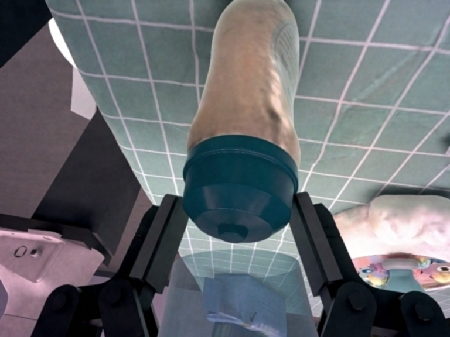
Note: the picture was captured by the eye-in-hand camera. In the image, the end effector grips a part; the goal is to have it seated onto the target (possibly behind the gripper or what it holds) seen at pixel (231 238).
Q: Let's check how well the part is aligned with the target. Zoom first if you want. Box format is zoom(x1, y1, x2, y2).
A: zoom(140, 147, 330, 337)
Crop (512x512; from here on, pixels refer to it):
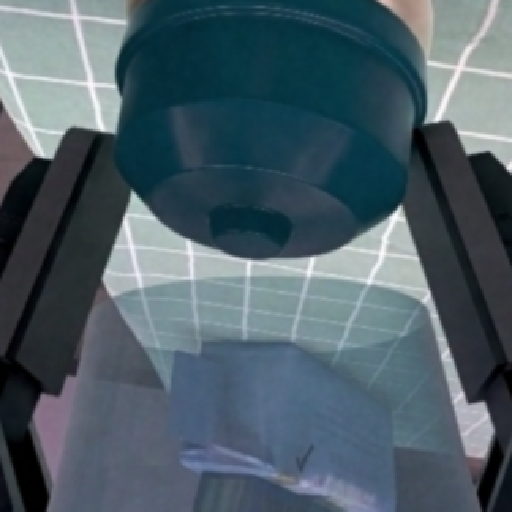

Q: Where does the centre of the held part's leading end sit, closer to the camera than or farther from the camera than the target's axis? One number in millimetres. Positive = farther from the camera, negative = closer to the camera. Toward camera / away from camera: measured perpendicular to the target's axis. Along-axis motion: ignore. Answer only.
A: +9.3

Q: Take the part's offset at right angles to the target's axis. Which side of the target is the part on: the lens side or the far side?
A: the far side

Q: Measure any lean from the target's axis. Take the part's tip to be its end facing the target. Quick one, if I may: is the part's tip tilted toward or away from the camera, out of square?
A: Toward

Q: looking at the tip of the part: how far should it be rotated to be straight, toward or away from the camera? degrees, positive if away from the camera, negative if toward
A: +4°

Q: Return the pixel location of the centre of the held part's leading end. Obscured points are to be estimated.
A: (258,322)

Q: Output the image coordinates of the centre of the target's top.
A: (245,246)

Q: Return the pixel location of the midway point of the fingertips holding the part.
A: (258,147)

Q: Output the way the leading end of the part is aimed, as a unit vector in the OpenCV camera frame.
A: [0.00, -0.85, 0.52]

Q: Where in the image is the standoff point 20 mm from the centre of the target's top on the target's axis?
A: (222,399)

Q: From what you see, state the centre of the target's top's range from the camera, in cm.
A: 10.9 cm

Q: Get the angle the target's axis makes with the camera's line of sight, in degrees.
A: 68°

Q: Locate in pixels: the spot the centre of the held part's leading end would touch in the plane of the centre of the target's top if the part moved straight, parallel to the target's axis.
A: (264,274)
